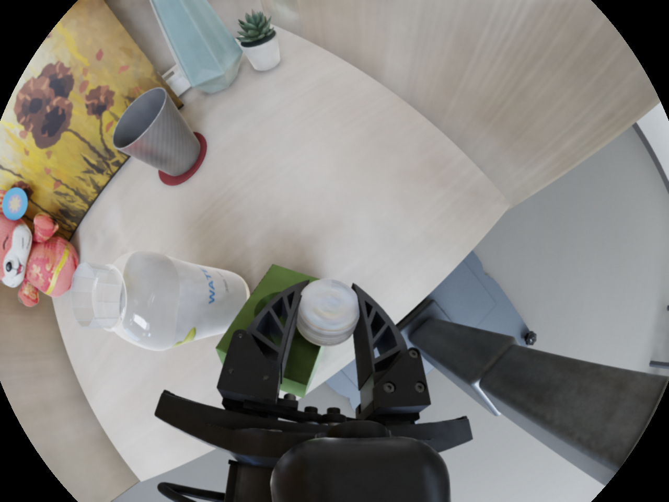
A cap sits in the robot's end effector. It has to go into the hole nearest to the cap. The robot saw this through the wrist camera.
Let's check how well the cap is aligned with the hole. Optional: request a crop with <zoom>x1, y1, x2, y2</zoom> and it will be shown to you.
<zoom>170, 200, 420, 450</zoom>
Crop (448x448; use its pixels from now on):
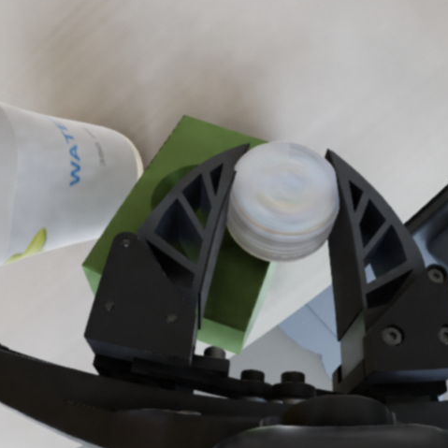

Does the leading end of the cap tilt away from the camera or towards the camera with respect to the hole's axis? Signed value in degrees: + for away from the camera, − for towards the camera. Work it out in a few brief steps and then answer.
If it were straight, the cap would be seen about 38° from end-on
It's seen about 28° from end-on
Its tail end leans 38 - 28 = 10° towards the camera, so its leading end points away from the camera
Answer: 10

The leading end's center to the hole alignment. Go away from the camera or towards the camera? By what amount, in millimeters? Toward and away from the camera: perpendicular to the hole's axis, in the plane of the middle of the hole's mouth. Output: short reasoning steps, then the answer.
Leading end at (279, 212), hole at (205, 204)
Gap along the axis ≈ 10.9 mm
Pushed straight in, it lands at (275, 229)
Its miss has a component of 13.8 px towards the camera
Scale that way ≈ 2.01 px/mm
Offset = 13.8 / 2.01 = 6.9 mm
Answer: 6.9 mm away
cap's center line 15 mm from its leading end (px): (284, 193)
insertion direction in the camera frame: [-0.17, 0.79, 0.59]
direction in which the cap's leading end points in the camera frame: [-0.16, 0.67, 0.72]
